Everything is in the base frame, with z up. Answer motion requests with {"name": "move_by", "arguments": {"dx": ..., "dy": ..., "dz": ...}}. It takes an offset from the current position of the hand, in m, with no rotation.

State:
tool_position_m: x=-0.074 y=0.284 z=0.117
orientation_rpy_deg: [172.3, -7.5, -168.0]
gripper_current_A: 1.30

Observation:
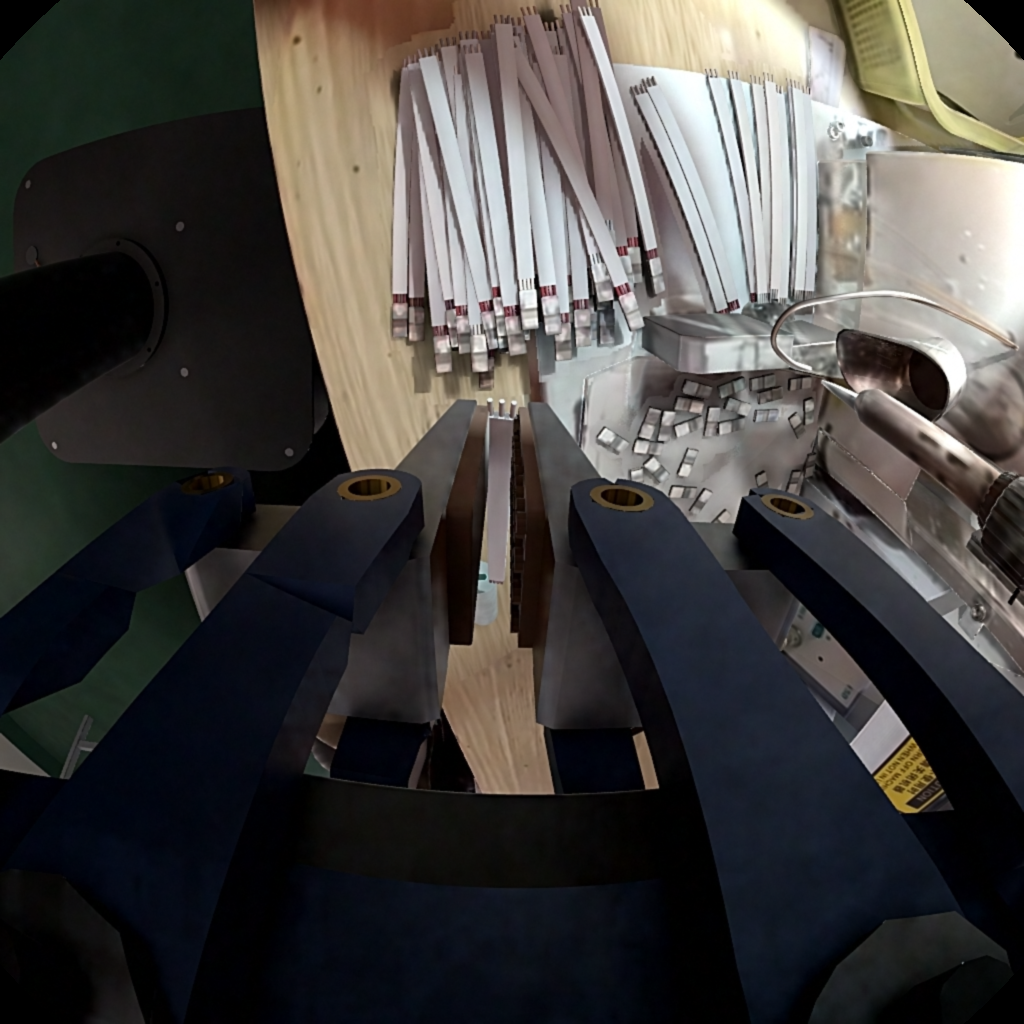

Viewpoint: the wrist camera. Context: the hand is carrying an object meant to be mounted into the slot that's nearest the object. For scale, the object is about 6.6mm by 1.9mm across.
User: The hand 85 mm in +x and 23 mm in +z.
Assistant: {"name": "move_by", "arguments": {"dx": 0.085, "dy": 0.000, "dz": 0.023}}
